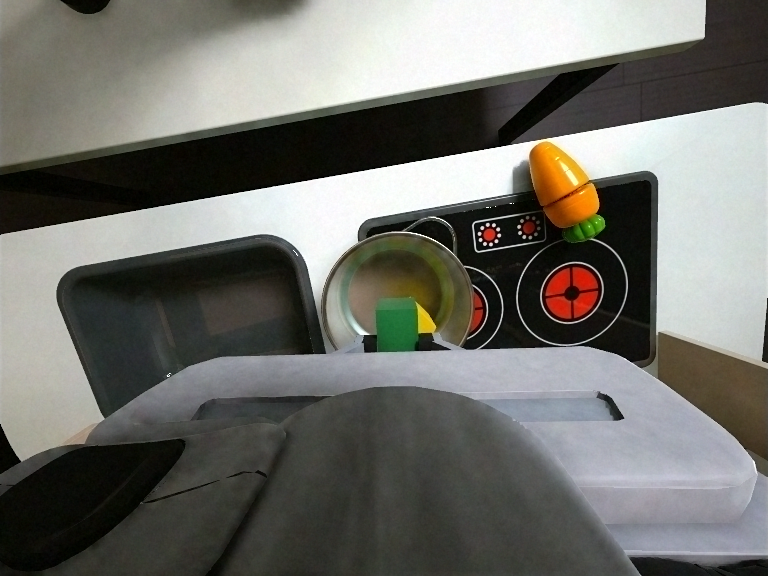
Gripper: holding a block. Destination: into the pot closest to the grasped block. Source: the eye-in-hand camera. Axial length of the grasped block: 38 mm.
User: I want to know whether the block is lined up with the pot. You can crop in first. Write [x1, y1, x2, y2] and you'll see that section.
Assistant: [280, 210, 570, 500]
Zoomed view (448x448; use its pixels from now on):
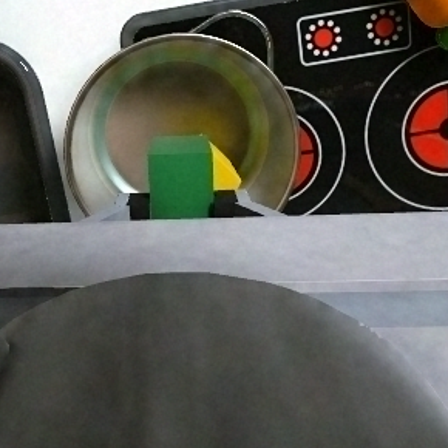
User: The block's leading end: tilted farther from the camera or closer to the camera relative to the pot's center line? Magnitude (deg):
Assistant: 2° farther
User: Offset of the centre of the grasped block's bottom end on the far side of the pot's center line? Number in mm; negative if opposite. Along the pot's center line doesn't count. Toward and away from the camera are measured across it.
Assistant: 7.0
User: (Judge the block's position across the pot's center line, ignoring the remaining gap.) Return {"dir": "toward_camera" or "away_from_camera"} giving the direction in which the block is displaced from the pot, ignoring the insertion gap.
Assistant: {"dir": "away_from_camera"}
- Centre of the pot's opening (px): (182, 154)
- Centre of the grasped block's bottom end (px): (181, 172)
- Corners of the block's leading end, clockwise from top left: (153, 136), (207, 134), (209, 207), (157, 209)
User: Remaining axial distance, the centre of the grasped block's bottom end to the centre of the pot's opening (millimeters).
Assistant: Unclear from this far: roughly 0 to 18 mm. A closer look would settle it.
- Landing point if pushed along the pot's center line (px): (180, 168)
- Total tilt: 3°
